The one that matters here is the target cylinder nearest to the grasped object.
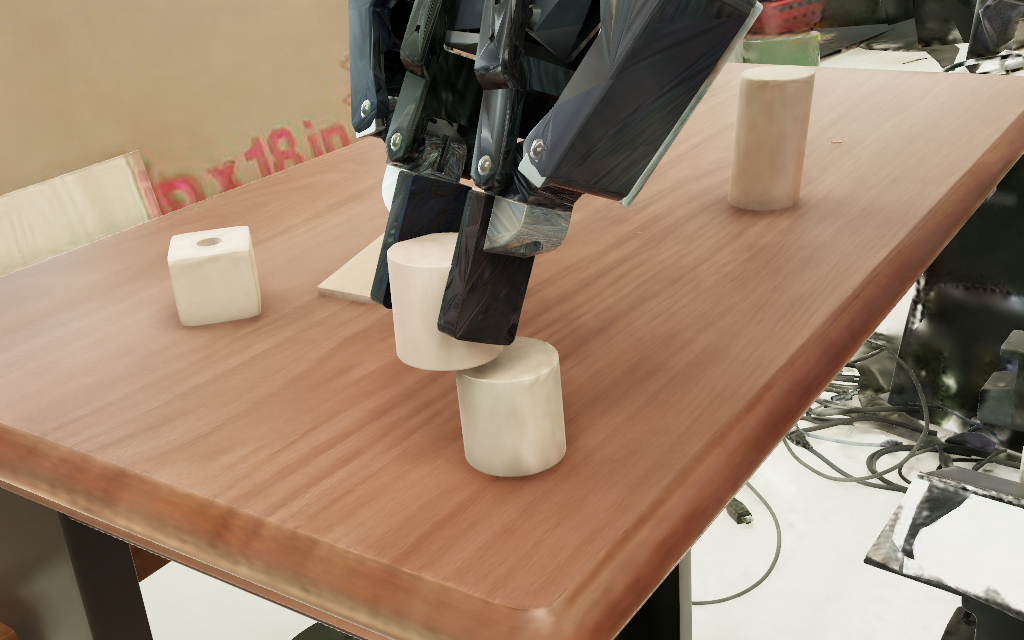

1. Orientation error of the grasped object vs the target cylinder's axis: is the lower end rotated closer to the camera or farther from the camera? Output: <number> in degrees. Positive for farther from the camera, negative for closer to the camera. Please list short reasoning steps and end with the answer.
If it were straight, the grasped object would be seen about 66° from end-on
It's seen about 67° from end-on
Its back end leans 67 - 66 = 1° farther from the camera, so its lower end points closer to the camera
Answer: -1
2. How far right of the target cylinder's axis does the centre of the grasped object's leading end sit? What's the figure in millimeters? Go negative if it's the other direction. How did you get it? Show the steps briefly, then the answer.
Lower end at (450, 350), target cylinder at (506, 357)
Gap along the axis ≈ 3.2 mm
Pushed straight on, it lands at (451, 361)
Its miss has a component of 55.3 px left
Scale that way ≈ 3.64 px/mm
Offset = 55.3 / 3.64 = 15.2 mm
Answer: -15.2
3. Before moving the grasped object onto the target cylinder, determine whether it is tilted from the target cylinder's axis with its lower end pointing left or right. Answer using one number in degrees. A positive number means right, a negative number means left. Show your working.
Lower end at (450, 350)
20 mm back along its center line: (445, 281)
If it were straight, that would be at (442, 282)
The difference has a component of 2.5 px right
At about 3.75 px/mm, that's 2.5 / 3.75 = 0.7 mm
Its back end leans asin(0.7 / 20) = 2° that way, so its lower end points left
Answer: -2
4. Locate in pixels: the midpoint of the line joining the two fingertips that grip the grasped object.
(439, 324)
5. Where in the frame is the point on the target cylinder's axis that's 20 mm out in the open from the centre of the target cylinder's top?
(500, 289)
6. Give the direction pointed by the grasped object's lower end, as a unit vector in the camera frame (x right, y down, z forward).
[0.04, 0.93, 0.36]
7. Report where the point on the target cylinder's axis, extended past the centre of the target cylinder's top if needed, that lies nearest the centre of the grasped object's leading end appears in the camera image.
(505, 346)
